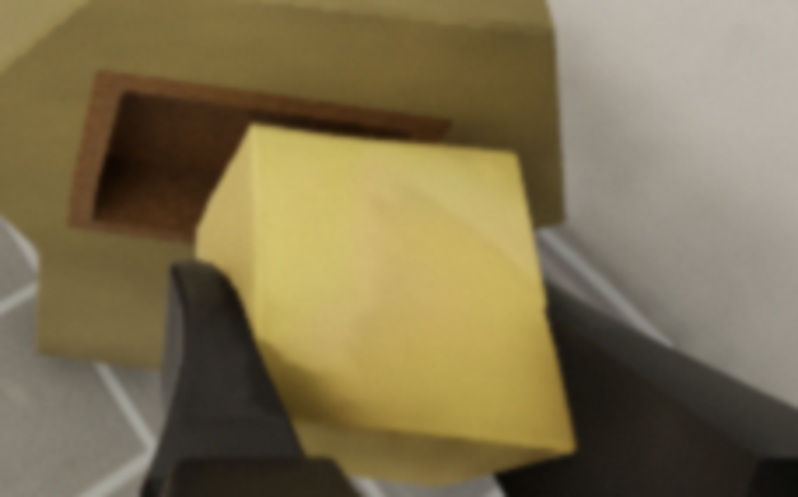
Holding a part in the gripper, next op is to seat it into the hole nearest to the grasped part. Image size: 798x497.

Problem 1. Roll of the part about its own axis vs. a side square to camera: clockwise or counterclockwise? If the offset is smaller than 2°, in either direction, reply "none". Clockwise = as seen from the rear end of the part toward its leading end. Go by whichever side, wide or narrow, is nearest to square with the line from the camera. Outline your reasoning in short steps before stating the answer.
Across its leading end, its midline runs from (217, 178) to (459, 203)
Square to the camera, that would run from (216, 196) to (472, 184)
So it's rolled about 22° clockwise
Answer: Clockwise
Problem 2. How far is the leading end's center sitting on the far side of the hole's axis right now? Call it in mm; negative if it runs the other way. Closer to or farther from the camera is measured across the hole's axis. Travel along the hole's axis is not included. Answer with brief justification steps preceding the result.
Leading end at (338, 190), hole at (234, 181)
Gap along the axis ≈ 2.4 mm
Pushed straight in, it lands at (336, 176)
Its miss has a component of 3.4 px towards the camera
Scale that way ≈ 3.24 px/mm
Offset = 3.4 / 3.24 = 1.0 mm
Answer: -1.0
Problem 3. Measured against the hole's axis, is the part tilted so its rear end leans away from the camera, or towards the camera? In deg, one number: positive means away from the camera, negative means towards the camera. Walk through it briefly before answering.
If it were straight, the part would be seen about 63° from end-on
It's seen about 66° from end-on
Its rear end leans 66 - 63 = 3° away from the camera, so its leading end points towards the camera
Answer: +3
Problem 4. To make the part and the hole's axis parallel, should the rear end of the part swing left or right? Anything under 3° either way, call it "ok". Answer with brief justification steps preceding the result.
Leading end at (338, 190)
30 mm back along its center line: (362, 414)
If it were straight, that would be at (360, 410)
The difference has a component of 2.2 px right
At about 8.67 px/mm, that's 2.2 / 8.67 = 0.3 mm
Its rear end leans asin(0.3 / 30) = 1° that way, so its leading end points left
Answer: ok
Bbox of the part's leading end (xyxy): [192, 120, 525, 246]
